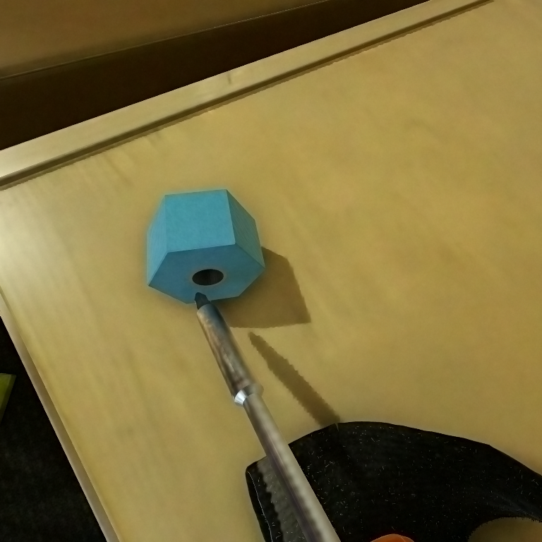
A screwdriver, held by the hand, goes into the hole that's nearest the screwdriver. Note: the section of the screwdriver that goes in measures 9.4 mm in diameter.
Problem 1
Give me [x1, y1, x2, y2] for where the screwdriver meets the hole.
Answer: [150, 200, 290, 340]
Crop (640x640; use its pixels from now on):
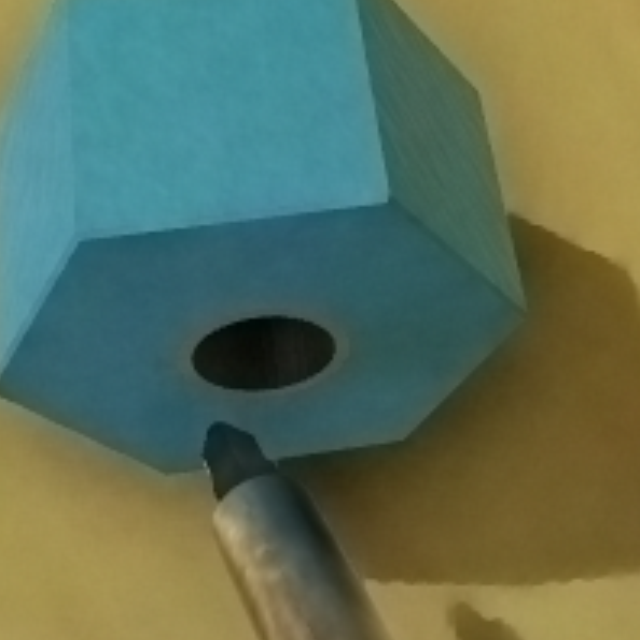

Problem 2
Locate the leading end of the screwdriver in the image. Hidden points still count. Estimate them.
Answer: (217, 429)

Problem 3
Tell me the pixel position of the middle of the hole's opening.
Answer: (264, 354)

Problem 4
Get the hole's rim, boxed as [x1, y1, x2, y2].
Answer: [191, 316, 335, 390]

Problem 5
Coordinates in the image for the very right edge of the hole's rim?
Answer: (335, 347)

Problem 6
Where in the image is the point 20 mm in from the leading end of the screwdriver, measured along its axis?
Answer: (277, 547)

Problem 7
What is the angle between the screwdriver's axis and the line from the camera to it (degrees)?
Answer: 35

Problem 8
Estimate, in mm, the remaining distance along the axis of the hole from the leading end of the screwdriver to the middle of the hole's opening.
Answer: 5.8 mm

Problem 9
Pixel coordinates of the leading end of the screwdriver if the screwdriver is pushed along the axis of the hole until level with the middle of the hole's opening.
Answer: (213, 378)

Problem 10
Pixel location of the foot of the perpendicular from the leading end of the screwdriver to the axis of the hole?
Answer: (270, 406)

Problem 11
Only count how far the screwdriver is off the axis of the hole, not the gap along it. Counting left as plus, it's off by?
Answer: 5.1 mm

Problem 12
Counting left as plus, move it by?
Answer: -5.1 mm

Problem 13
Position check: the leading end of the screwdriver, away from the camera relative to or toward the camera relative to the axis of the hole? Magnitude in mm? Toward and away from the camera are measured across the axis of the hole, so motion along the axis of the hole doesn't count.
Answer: 3.6 mm away

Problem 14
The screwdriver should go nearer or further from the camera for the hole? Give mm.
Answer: Nearer, 3.6 mm.

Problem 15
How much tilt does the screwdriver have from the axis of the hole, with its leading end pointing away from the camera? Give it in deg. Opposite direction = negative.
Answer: 28

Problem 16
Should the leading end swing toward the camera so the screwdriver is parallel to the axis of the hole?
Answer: yes
